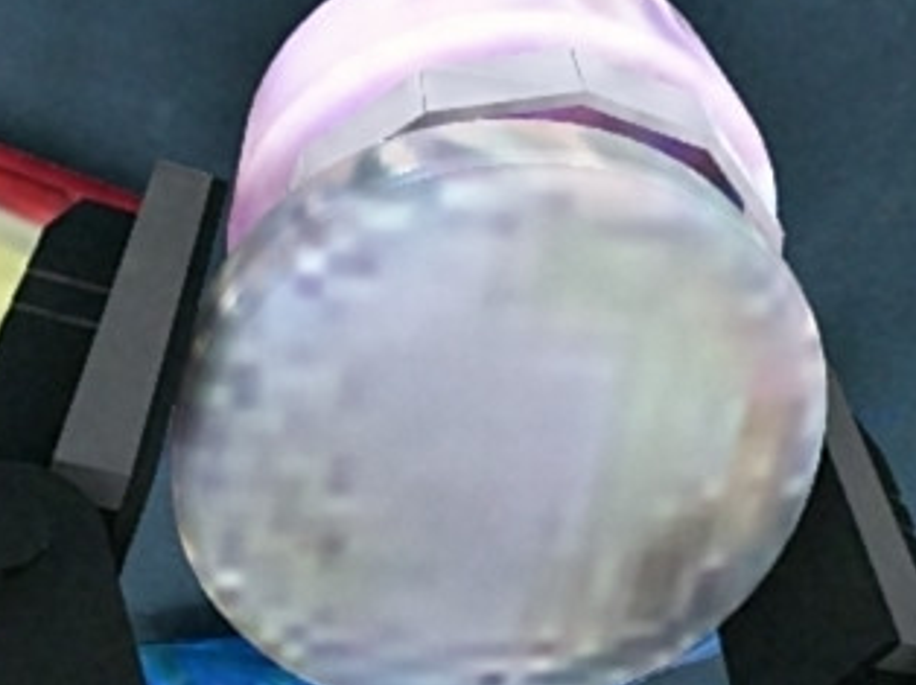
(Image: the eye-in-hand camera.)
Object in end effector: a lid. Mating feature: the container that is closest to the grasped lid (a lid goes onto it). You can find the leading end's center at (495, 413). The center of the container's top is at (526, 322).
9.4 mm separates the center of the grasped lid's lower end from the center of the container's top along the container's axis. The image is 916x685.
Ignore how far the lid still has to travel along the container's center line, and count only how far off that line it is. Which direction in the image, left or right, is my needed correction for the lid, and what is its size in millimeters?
Right, 4.6 mm
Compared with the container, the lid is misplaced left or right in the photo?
Left
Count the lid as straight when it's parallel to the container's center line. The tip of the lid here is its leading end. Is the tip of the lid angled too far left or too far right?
Too far left
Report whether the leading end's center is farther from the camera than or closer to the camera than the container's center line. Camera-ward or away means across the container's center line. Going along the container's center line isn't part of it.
Farther
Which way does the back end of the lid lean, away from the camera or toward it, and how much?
Toward the camera, 14 degrees.
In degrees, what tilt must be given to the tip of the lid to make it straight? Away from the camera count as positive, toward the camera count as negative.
-14°
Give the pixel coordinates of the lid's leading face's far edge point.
(544, 641)
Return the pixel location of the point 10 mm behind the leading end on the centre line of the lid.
(513, 475)
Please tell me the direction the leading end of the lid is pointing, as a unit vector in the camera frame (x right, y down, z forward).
[-0.15, -0.40, 0.90]
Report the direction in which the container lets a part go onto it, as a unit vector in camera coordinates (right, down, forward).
[-0.11, -0.62, 0.78]
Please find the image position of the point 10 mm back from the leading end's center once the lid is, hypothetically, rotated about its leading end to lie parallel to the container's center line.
(508, 496)
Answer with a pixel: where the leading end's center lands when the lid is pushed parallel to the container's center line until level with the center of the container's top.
(485, 347)
